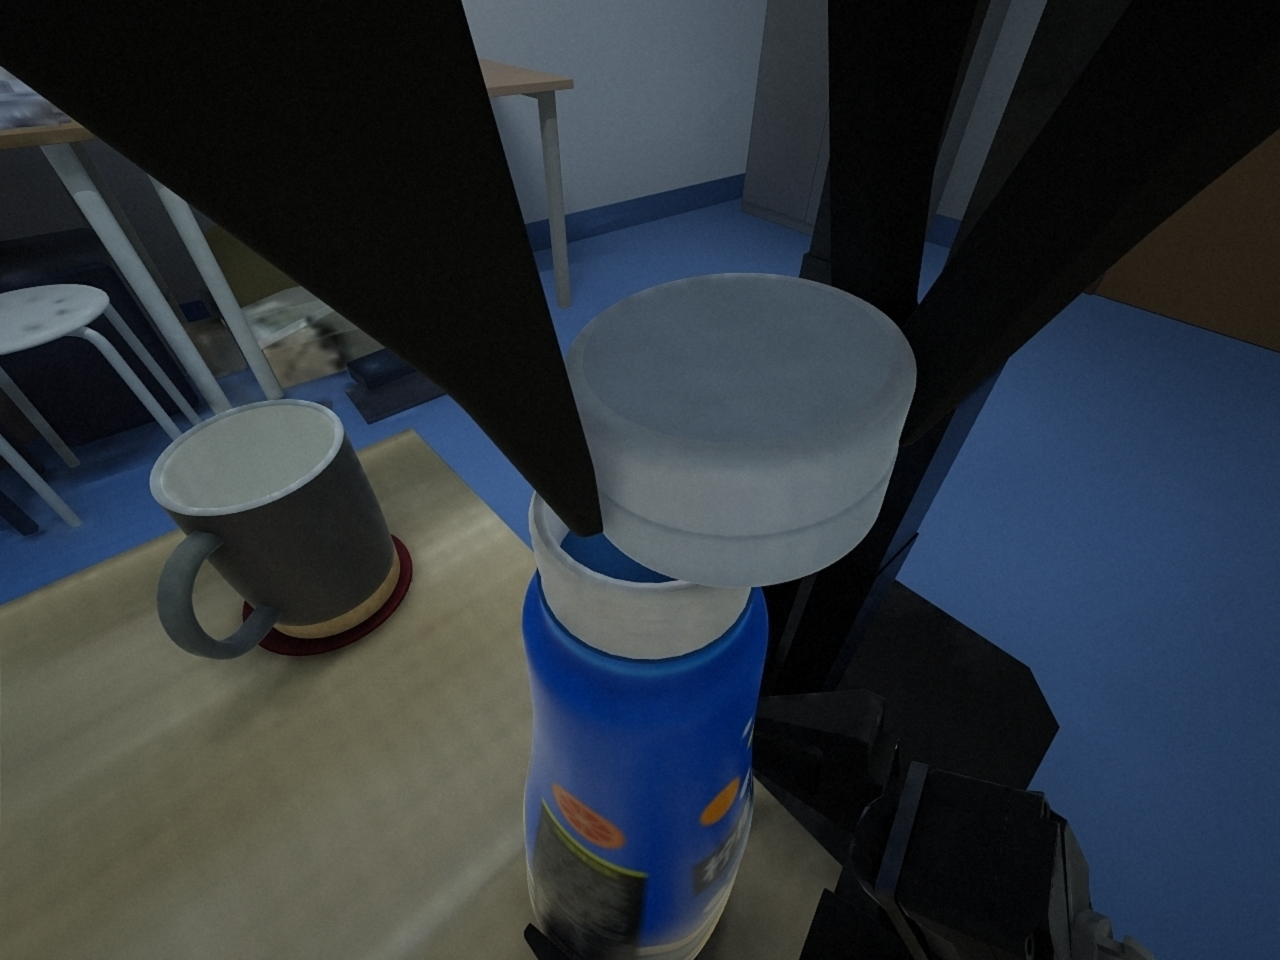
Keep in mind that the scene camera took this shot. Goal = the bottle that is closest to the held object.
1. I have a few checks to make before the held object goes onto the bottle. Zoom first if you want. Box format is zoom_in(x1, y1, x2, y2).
zoom_in(390, 210, 1080, 900)
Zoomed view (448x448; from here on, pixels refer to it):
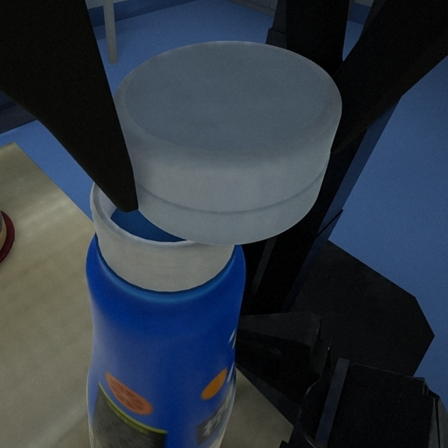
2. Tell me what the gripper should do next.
Swing the held object's top 6 degrees right and 2 degrees away from the camera, pivoting on its lower end. Shift the held object 11.0 mm left and 2.3 mm toward the camera. Then push it straight on.
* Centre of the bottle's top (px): [167, 187]
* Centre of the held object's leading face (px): [219, 167]
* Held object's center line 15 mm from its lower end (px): [220, 110]
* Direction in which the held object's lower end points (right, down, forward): [0.10, 0.71, 0.70]
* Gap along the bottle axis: 5.3 mm
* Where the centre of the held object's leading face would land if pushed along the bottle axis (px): [216, 185]
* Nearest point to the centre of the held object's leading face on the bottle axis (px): [168, 170]
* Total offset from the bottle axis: 11.3 mm
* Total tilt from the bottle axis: 6 degrees
